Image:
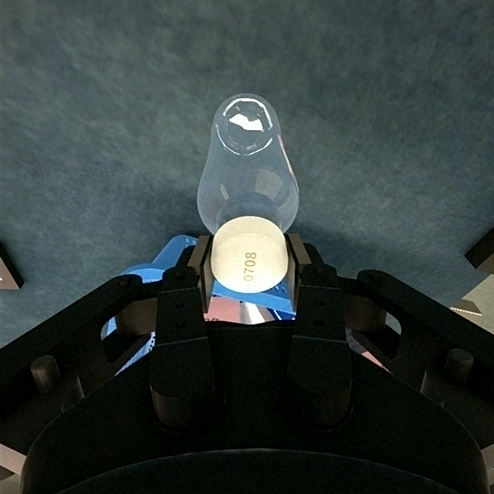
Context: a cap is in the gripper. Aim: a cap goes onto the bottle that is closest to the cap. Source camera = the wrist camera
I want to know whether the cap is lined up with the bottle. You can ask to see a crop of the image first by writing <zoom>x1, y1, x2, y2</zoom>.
<zoom>200, 180, 310, 290</zoom>
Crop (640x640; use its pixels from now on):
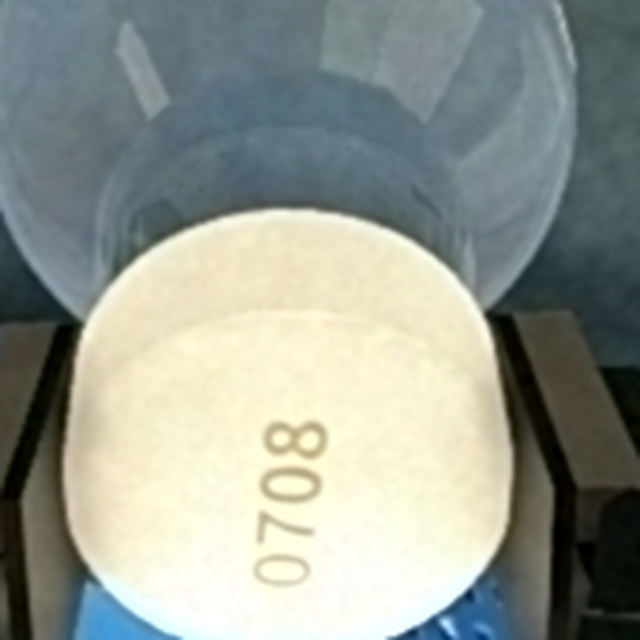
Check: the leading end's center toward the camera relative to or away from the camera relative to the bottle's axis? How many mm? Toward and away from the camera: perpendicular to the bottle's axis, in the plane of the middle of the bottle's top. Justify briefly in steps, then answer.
Leading end at (285, 378), bottle at (286, 344)
Gap along the axis ≈ 1.6 mm
Pushed straight on, it lands at (285, 366)
Its miss has a component of 22.0 px away from the camera
Scale that way ≈ 9.15 px/mm
Offset = 22.0 / 9.15 = 2.4 mm
Answer: Away, 2.4 mm
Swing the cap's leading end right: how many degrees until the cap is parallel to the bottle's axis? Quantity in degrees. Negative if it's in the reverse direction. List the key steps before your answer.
Leading end at (285, 378)
10 mm back along its center line: (287, 454)
If it were straight, that would be at (288, 454)
The difference has a component of 0.6 px left
At about 12.25 px/mm, that's 0.6 / 12.25 = 0.0 mm
Its back end leans asin(0.0 / 10) = 0° that way
Answer: 0
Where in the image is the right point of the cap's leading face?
(494, 372)
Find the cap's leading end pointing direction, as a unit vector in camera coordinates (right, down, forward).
[-0.01, -0.62, 0.78]
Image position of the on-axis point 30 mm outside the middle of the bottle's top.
(294, 595)
